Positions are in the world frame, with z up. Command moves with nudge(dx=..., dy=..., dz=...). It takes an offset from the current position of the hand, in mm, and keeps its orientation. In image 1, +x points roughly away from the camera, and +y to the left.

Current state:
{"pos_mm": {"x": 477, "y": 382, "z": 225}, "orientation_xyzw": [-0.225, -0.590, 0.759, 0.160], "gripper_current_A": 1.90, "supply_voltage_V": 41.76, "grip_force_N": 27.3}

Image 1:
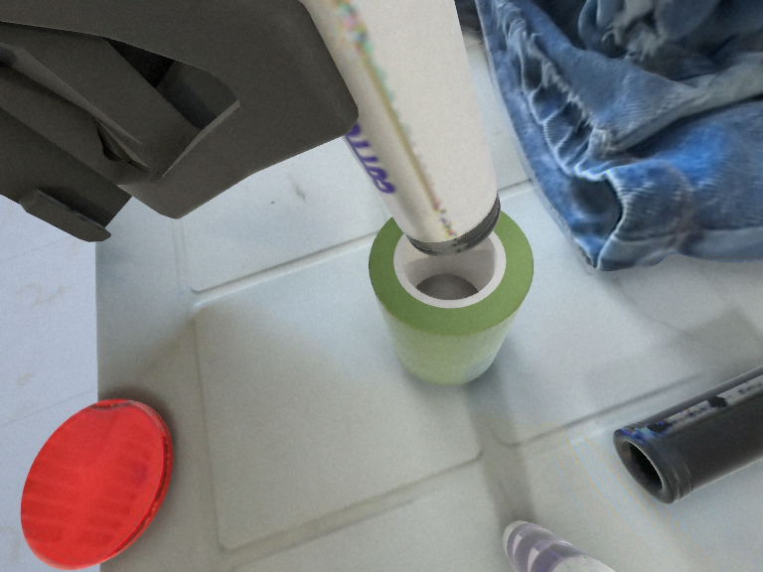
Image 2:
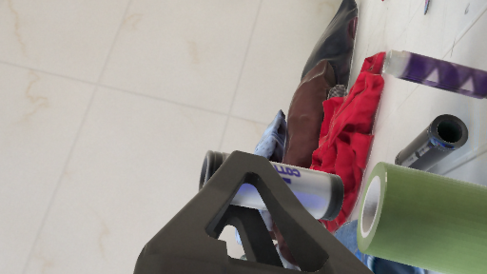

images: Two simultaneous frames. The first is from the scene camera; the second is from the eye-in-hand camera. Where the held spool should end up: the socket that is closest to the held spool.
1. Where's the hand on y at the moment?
382
